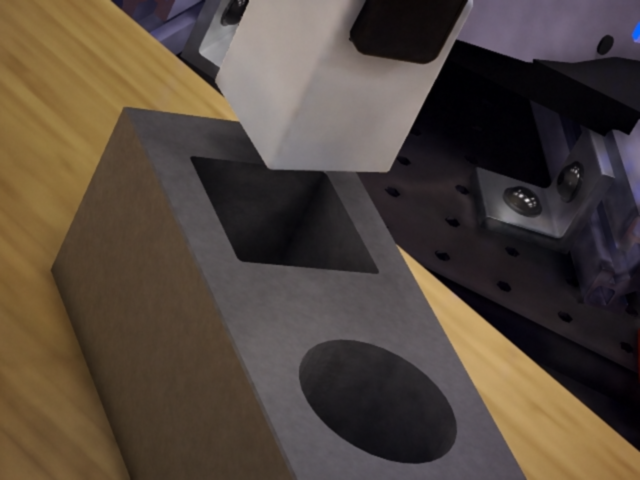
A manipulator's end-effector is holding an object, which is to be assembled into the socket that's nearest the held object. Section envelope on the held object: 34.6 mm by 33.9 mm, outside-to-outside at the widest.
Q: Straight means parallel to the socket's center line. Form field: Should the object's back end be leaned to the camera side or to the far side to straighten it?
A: The back end should be leaned 1.5° to the far side.
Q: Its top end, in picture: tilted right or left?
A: left
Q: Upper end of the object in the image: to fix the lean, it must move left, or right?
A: right
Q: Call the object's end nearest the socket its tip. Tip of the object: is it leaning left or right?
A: Right.
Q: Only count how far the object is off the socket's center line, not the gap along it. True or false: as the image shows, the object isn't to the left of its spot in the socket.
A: False
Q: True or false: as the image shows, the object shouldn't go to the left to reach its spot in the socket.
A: True
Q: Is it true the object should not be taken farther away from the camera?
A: Yes
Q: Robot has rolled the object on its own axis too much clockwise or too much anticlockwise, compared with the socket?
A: anticlockwise
